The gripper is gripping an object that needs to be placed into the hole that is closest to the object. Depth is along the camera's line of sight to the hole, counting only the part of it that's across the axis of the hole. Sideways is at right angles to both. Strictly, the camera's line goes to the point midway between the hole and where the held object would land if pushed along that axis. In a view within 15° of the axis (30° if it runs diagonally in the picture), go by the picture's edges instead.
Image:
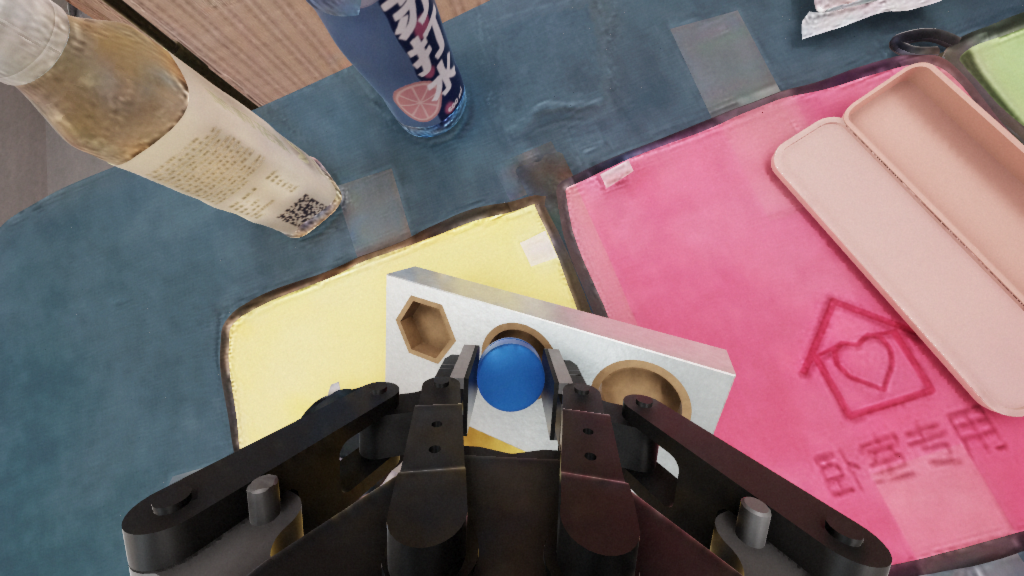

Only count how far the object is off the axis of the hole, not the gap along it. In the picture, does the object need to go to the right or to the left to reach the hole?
It needs to go to the right.
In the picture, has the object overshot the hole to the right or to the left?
It has overshot to the left.
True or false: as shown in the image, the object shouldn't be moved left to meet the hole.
True
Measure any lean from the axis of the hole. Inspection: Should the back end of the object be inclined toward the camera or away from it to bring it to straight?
The back end should be inclined 27° away from the camera.
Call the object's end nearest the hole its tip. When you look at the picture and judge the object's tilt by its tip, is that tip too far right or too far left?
The tip is too far left.
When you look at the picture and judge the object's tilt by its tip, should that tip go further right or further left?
The tip should go further right.
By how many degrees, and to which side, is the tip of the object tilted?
9° to the left
